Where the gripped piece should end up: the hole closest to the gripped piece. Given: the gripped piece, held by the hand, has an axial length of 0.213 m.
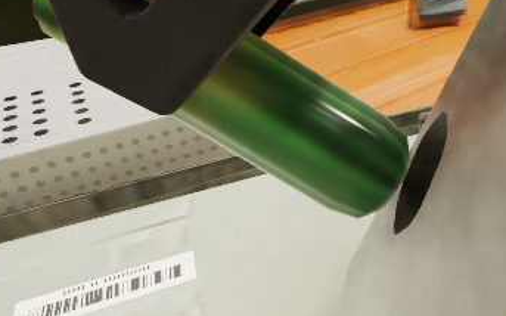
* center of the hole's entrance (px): (419, 172)
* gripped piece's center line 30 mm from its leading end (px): (242, 92)
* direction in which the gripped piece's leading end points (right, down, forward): [0.85, 0.52, 0.07]
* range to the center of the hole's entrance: 7.8 cm
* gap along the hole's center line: 0.0023 m
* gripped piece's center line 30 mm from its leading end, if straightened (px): (228, 119)
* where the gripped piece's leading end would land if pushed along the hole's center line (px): (409, 191)
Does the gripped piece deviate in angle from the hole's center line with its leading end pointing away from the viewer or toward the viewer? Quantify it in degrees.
0°
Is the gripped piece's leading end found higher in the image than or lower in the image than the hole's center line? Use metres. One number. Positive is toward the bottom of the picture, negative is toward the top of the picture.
0.0035
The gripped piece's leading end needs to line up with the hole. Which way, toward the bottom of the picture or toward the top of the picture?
up
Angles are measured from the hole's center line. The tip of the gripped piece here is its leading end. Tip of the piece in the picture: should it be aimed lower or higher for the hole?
higher
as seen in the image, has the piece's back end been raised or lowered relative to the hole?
it's been raised.
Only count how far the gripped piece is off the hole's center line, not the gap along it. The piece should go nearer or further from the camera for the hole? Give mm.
Nearer, 2.0 mm.
